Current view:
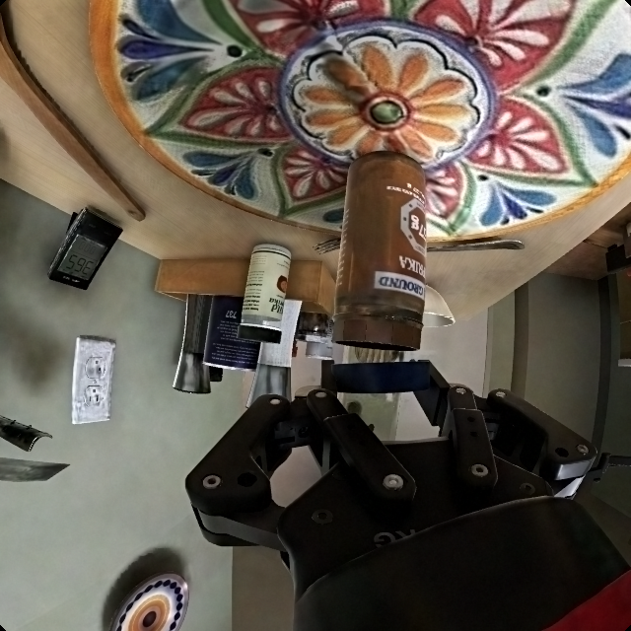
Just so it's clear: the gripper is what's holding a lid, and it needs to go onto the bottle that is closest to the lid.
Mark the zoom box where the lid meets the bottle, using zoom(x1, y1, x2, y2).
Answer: zoom(300, 270, 460, 430)
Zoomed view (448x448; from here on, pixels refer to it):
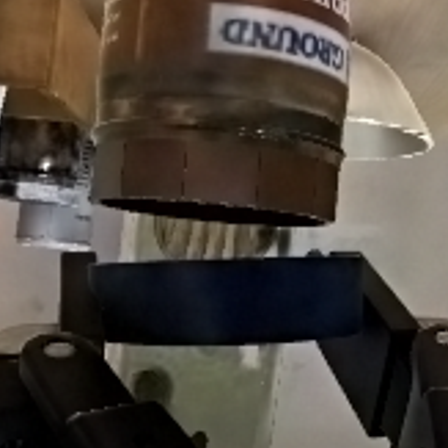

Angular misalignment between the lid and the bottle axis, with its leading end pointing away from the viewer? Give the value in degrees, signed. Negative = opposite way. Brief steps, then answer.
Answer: If it were straight, the lid would be seen about 89° from end-on
It's seen about 89° from end-on
Its back end leans 89 - 89 = 0°
Final answer: 0

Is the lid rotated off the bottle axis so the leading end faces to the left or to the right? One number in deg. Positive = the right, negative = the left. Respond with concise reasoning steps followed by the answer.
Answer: Leading end at (225,262)
10 mm back along its center line: (226,316)
If it were straight, that would be at (219,316)
The difference has a component of 6.9 px to the right
At about 5.42 px/mm, that's 6.9 / 5.42 = 1.3 mm
Its back end leans asin(1.3 / 10) = 7° that way, so its leading end points to the left
Final answer: -7

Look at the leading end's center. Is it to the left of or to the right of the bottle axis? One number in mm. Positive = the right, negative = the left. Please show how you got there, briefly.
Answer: Leading end at (225,262), bottle at (210,215)
Gap along the axis ≈ 8.0 mm
Pushed straight on, it lands at (230,218)
Its miss has a component of 19.3 px to the right
Scale that way ≈ 5.45 px/mm
Offset = 19.3 / 5.45 = 3.5 mm
Final answer: 3.5

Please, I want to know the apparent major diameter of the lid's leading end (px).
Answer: 276 px

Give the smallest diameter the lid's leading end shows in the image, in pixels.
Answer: 7 px

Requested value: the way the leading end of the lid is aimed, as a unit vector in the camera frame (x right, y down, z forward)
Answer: [0.00, -0.98, 0.18]

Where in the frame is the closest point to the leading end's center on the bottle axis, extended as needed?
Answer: (206,259)
